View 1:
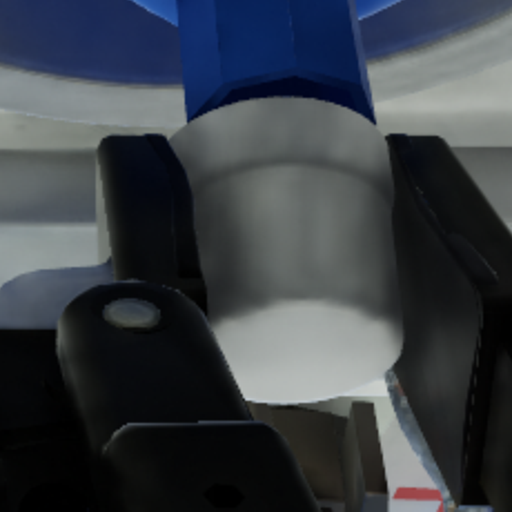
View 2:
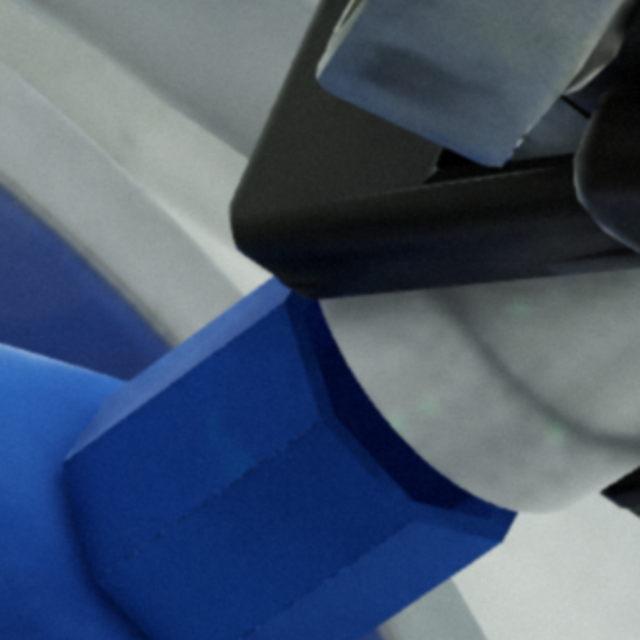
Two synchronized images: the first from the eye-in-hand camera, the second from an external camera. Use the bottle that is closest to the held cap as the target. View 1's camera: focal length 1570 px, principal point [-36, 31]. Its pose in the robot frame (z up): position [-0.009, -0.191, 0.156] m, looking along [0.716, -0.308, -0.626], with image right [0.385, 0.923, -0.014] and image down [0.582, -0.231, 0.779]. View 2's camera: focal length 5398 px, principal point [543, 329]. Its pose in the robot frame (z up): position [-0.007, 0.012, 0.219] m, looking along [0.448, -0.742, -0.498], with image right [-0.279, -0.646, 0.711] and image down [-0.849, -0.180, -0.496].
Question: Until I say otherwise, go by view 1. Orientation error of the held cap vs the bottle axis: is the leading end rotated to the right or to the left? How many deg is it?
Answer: 0°
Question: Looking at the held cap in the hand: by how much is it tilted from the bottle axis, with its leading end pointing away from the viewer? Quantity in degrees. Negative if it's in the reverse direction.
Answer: 2
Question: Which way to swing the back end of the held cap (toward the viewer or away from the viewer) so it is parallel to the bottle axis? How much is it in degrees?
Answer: 2° away
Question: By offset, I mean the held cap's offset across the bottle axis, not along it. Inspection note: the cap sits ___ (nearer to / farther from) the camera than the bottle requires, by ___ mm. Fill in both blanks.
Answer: Farther from, 3.9 mm
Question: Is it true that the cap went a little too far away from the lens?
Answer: Yes
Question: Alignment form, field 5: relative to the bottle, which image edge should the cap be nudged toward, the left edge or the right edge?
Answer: Right edge
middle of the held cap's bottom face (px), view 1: [270, 167]
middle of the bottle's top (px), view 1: [281, 124]
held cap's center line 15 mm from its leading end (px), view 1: [285, 287]
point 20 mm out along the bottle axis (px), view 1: [304, 289]
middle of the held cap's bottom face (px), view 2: [458, 320]
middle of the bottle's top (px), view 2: [414, 389]
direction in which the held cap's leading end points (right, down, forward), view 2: [-0.72, 0.47, 0.52]
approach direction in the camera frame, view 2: [-0.71, 0.50, 0.50]
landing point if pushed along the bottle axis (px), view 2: [425, 344]
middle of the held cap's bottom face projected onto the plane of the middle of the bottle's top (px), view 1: [267, 146]
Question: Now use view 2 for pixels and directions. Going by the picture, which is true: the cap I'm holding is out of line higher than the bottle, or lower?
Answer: higher
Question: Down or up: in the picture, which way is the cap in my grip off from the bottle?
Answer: up
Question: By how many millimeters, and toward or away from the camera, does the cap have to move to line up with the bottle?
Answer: 3.9 mm toward the camera.
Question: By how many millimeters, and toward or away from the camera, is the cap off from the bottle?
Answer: 3.9 mm away from the camera.
